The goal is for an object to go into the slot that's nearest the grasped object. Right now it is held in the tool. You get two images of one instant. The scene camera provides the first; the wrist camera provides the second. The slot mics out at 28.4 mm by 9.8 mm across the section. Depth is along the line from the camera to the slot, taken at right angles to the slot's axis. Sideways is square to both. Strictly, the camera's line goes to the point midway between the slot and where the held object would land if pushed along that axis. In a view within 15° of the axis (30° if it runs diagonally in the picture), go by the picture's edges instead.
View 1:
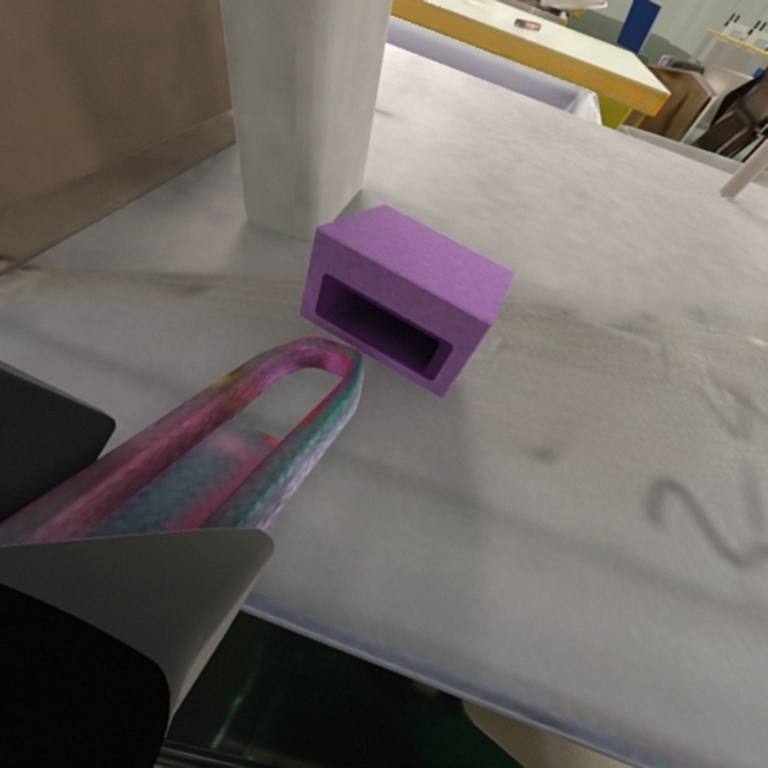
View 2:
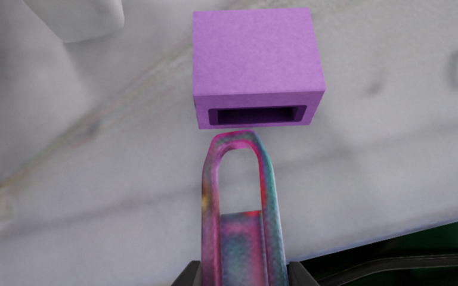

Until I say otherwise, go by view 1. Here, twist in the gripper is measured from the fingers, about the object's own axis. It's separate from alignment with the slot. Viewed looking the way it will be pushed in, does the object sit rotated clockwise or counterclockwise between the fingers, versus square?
counterclockwise
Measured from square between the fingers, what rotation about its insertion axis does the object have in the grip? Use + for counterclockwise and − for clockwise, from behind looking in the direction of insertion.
13°
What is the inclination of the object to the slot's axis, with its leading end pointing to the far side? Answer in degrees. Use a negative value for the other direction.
0
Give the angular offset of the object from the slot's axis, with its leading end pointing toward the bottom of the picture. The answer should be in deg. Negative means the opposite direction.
0
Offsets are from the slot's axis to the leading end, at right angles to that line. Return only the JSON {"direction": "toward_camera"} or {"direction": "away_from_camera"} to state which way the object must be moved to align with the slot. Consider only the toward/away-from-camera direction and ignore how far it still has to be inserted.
{"direction": "toward_camera"}
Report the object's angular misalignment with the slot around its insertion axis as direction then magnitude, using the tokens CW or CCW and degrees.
CCW 15
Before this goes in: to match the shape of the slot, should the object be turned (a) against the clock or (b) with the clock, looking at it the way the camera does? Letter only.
b
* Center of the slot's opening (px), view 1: (379, 328)
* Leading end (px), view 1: (338, 352)
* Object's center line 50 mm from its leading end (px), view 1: (170, 505)
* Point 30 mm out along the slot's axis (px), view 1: (306, 399)
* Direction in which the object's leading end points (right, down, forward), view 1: [0.41, -0.53, 0.75]
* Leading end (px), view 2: (235, 134)
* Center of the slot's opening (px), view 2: (256, 115)
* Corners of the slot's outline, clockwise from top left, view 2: (216, 110), (298, 106), (293, 120), (217, 123)
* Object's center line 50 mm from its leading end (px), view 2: (243, 271)
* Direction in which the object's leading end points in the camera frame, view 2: [-0.05, -0.90, 0.43]
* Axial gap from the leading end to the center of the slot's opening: 1 mm
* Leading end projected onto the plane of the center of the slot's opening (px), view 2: (235, 132)
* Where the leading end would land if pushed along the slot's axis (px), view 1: (340, 350)
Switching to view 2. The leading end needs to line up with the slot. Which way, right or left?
Right
